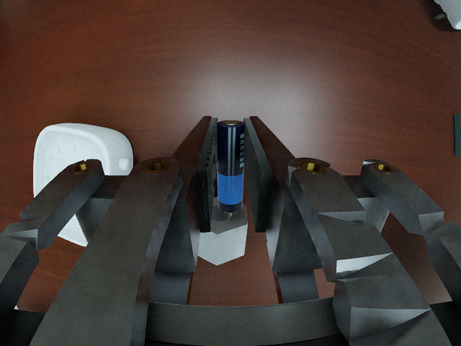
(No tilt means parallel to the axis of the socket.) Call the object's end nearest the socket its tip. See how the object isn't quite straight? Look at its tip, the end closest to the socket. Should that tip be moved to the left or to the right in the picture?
Left
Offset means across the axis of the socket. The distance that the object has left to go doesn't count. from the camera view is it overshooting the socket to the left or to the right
to the right
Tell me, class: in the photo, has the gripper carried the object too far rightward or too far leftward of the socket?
It has carried it too far rightward.
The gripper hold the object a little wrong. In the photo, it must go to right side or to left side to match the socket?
Left side
